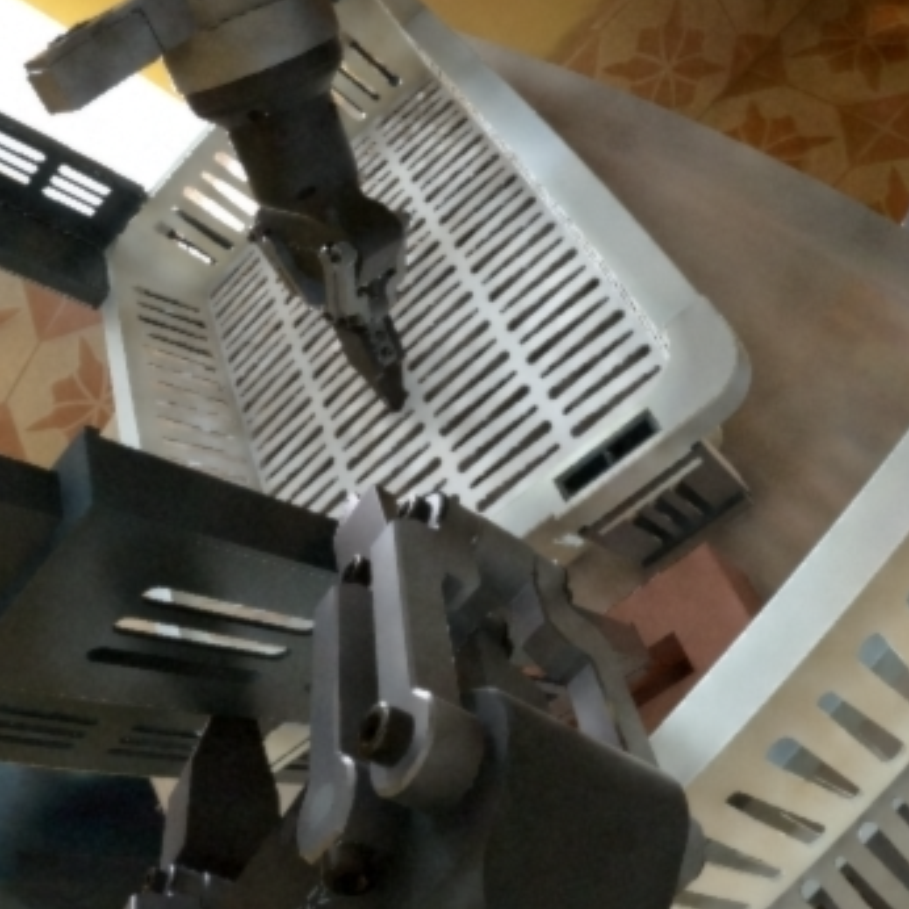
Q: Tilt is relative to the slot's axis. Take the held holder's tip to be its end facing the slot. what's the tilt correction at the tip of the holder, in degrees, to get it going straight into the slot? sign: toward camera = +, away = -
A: +2°
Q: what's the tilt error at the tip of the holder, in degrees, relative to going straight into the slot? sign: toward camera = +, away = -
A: -2°
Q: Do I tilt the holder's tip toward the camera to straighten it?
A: Yes.
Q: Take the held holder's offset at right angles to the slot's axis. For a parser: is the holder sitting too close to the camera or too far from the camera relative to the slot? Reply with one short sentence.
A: It is too far from the camera.
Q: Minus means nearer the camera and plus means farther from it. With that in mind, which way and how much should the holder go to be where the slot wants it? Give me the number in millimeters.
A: -6 mm
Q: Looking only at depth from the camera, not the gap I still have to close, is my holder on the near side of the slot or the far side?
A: It's on the far side.
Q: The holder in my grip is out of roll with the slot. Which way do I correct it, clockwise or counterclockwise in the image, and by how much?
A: Counterclockwise, by 2°.
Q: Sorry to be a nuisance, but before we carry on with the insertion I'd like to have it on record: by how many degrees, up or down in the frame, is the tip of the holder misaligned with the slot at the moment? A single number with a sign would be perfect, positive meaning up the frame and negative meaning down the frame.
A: +2°
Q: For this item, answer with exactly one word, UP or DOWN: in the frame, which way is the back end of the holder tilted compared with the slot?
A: DOWN
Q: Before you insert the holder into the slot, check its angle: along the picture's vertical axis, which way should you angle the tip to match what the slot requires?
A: Down
